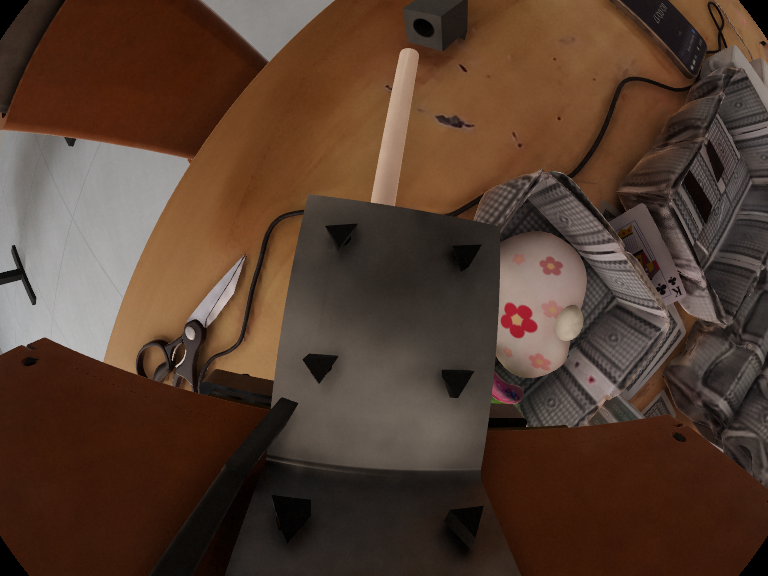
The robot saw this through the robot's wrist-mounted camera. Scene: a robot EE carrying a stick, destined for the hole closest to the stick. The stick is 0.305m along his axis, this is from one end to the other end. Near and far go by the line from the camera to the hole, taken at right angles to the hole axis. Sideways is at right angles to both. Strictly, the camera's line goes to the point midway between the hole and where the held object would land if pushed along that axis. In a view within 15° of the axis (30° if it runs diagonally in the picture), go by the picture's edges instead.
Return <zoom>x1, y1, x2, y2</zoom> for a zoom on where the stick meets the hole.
<zoom>340, 0, 470, 130</zoom>
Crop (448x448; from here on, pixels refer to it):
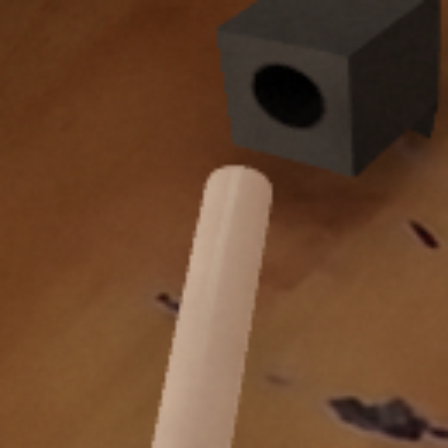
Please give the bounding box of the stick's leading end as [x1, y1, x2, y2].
[206, 165, 272, 209]
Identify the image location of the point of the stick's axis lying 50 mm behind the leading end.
(206, 417)
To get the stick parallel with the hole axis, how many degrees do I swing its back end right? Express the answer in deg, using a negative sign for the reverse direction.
-24
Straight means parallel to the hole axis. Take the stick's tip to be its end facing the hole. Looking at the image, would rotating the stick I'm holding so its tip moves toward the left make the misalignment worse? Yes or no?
Yes
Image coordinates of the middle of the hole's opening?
(287, 96)
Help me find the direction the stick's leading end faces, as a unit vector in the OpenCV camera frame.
[0.13, -0.99, 0.07]
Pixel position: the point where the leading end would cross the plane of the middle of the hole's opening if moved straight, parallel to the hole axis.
(326, 112)
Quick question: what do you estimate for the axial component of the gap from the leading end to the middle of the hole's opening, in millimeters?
29 mm
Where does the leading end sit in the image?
(239, 187)
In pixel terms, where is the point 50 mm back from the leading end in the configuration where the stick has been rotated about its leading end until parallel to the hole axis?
(54, 365)
